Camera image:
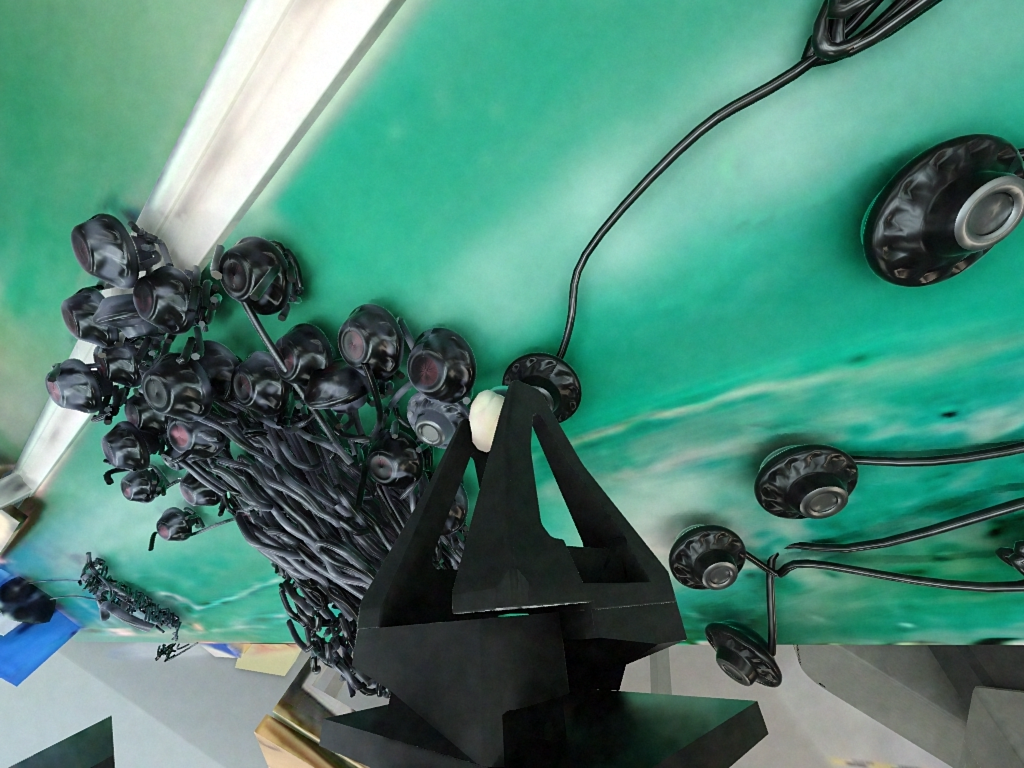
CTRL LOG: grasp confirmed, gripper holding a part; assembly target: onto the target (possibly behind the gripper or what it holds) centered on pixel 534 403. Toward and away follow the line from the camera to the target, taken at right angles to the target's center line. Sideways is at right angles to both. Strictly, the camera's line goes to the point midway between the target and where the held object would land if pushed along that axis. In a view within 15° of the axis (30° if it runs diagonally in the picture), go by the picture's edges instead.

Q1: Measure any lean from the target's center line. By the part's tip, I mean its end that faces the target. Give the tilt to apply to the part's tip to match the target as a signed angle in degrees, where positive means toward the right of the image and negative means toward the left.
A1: -9°

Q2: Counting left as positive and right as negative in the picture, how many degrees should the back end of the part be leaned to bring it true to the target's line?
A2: -9°

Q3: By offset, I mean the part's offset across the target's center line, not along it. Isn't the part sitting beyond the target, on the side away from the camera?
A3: No

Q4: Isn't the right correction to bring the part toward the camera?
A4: No

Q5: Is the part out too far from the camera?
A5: No

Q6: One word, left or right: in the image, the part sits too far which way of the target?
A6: left

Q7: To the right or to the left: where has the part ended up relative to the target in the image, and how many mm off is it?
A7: To the left, 9 mm
